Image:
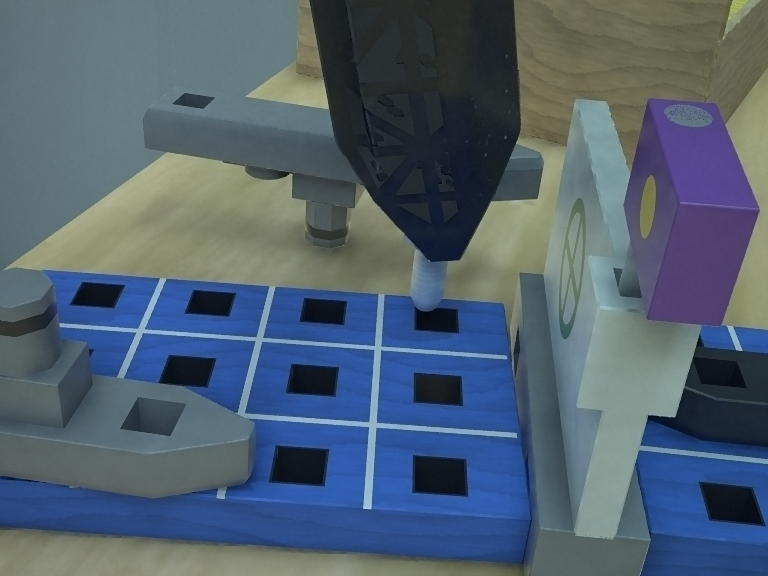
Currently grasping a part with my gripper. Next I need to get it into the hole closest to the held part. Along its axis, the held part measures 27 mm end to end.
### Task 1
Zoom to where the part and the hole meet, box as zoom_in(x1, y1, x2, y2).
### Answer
zoom_in(360, 230, 470, 340)
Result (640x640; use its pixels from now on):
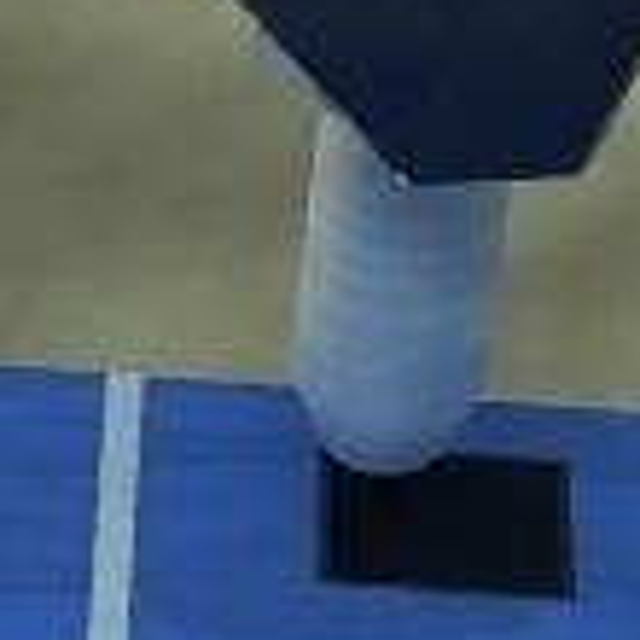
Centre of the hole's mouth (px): (445, 521)
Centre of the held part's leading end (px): (379, 441)
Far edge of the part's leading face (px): (384, 395)
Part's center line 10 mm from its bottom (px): (410, 194)
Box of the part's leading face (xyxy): [301, 394, 457, 489]
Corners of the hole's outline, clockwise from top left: (328, 448), (558, 465), (565, 596), (327, 578)
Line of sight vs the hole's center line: 57°
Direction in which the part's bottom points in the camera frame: [-0.08, 0.81, 0.59]
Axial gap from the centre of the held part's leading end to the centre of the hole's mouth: 3.0 mm
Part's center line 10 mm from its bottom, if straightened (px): (407, 182)
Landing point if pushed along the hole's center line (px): (371, 517)
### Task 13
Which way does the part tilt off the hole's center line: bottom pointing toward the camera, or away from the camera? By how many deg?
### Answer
Away, 4°
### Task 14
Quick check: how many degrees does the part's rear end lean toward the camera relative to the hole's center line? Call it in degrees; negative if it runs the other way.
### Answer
+4
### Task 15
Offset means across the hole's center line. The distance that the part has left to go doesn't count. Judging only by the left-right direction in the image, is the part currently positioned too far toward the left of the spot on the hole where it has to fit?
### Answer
Yes
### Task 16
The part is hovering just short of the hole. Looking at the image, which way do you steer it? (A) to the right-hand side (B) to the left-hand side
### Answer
A
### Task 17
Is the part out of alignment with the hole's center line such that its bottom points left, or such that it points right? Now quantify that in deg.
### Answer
Left, 1°
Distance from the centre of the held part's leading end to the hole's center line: 2.5 mm
